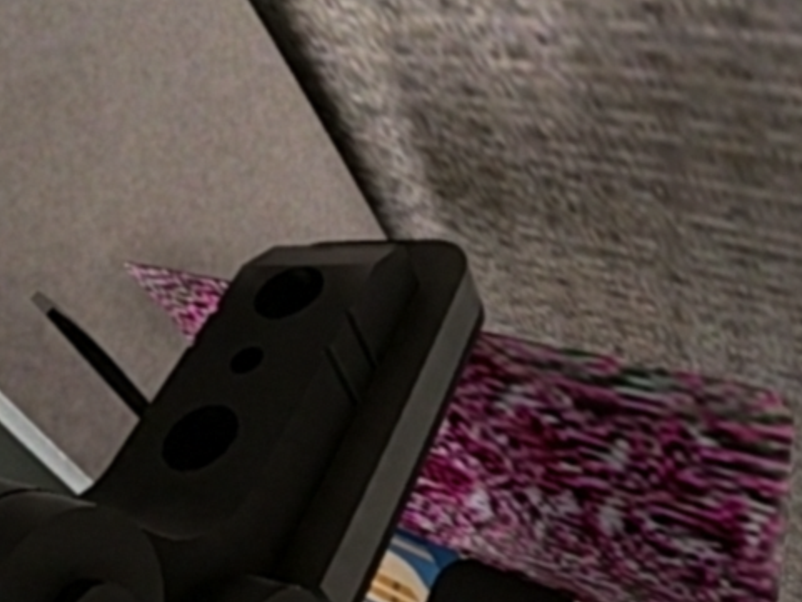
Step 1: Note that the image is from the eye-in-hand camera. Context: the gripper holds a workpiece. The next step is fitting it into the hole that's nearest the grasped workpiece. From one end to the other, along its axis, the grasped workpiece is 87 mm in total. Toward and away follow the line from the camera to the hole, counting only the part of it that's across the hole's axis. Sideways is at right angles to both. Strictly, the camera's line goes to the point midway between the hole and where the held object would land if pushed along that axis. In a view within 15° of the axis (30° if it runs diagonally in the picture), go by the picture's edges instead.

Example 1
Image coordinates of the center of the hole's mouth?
(159, 426)
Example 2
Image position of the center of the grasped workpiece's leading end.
(219, 383)
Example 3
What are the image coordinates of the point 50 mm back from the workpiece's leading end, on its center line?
(491, 478)
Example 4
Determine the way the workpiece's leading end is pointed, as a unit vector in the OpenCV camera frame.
[-0.69, -0.20, 0.70]
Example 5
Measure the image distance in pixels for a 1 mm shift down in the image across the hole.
6.0
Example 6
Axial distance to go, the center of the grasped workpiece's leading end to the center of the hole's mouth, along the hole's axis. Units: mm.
10.8 mm
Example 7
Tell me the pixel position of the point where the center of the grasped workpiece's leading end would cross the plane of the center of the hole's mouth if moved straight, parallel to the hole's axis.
(179, 369)
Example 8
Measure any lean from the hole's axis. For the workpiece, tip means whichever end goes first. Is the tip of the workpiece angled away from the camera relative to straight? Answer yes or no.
no
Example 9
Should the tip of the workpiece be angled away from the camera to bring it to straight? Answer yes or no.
yes
